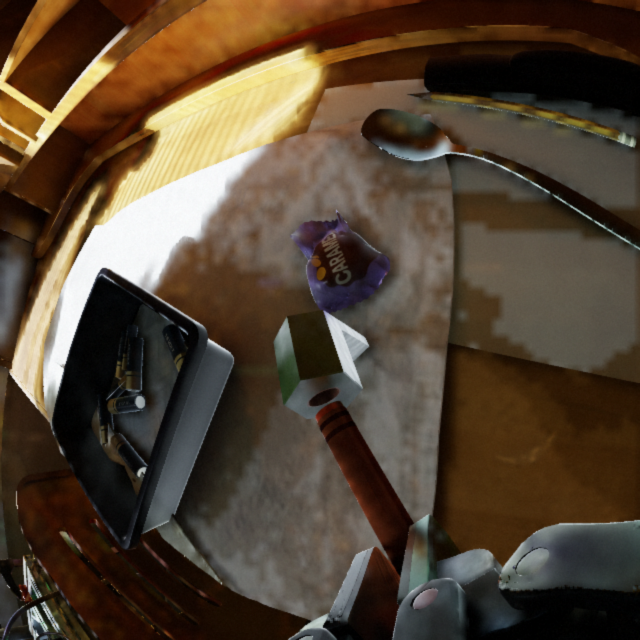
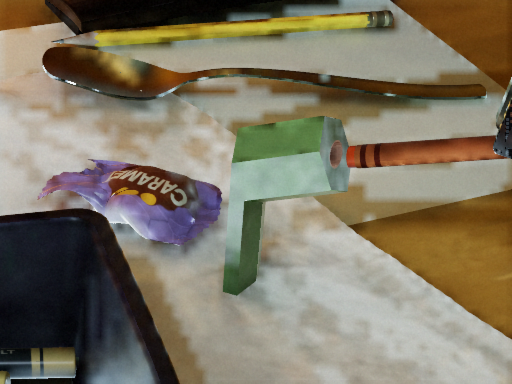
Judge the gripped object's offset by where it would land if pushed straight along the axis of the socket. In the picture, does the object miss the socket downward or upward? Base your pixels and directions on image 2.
It misses downward in the picture.
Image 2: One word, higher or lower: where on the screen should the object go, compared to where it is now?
higher
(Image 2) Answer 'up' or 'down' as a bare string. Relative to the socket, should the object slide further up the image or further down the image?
up
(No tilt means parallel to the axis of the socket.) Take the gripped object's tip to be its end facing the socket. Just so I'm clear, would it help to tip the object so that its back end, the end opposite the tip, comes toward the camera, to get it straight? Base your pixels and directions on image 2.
Yes
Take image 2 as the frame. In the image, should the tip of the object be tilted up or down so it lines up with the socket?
down
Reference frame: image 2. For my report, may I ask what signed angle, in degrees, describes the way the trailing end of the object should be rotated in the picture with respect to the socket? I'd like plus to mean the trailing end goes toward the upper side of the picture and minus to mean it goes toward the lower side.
+3°
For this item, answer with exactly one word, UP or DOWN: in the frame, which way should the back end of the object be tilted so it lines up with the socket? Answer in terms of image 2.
UP
